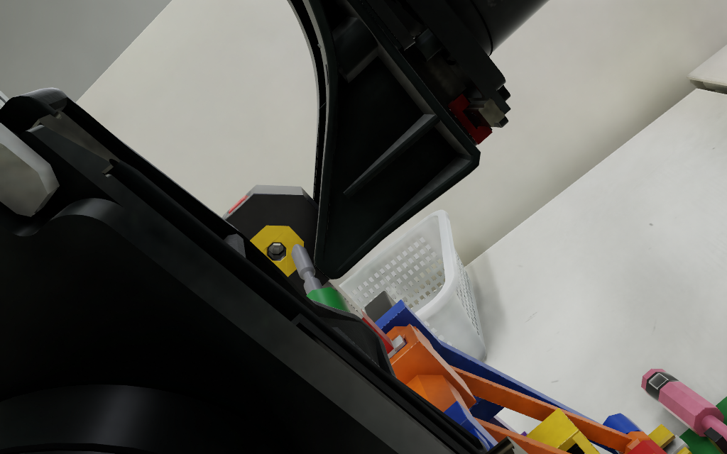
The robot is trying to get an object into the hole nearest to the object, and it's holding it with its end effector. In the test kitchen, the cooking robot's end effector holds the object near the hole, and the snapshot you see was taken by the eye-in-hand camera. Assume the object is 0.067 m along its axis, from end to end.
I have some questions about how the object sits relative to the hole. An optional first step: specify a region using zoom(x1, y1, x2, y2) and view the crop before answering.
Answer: zoom(220, 180, 350, 310)
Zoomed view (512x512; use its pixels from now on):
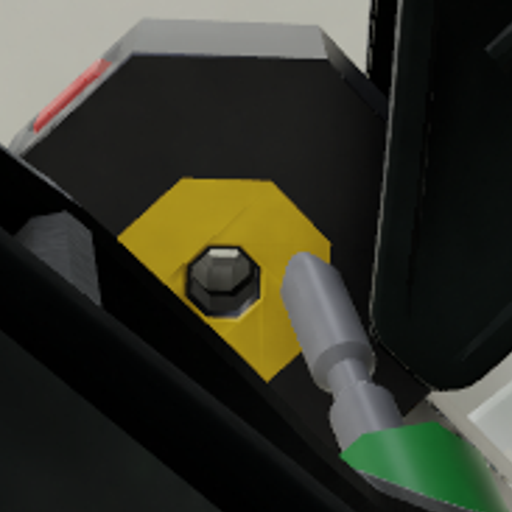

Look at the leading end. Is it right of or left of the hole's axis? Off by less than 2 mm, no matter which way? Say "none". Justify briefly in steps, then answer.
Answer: Leading end at [301, 262], hole at [223, 282]
Gap along the axis ≈ 20.1 mm
Pushed straight in, it lands at [294, 220]
Its miss has a component of 72.7 px right
Scale that way ≈ 9.63 px/mm
Offset = 72.7 / 9.63 = 7.5 mm
=> Right

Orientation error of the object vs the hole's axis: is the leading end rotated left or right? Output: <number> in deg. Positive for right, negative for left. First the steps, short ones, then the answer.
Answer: Leading end at [301, 262]
30 mm back along its center line: [385, 466]
If it were straight, that would be at [312, 342]
The difference has a component of 71.8 px right
At about 11.73 px/mm, that's 71.8 / 11.73 = 6.1 mm
Its rear end leans asin(6.1 / 30) = 12° that way, so its leading end points left
=> -12

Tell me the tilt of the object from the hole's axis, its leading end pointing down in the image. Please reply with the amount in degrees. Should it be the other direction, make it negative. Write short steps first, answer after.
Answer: Leading end at [301, 262]
30 mm back along its center line: [385, 466]
If it were straight, that would be at [312, 342]
The difference has a component of 137.5 px down in the image
At about 11.27 px/mm, that's 137.5 / 11.27 = 12.2 mm
Its rear end leans asin(12.2 / 30) = 24° that way, so its leading end points up in the image
=> -24

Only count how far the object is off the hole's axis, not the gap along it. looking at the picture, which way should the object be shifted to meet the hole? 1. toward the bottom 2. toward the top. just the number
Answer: 1

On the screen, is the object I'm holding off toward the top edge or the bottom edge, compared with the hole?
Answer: top

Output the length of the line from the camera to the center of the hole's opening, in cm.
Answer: 25.2 cm
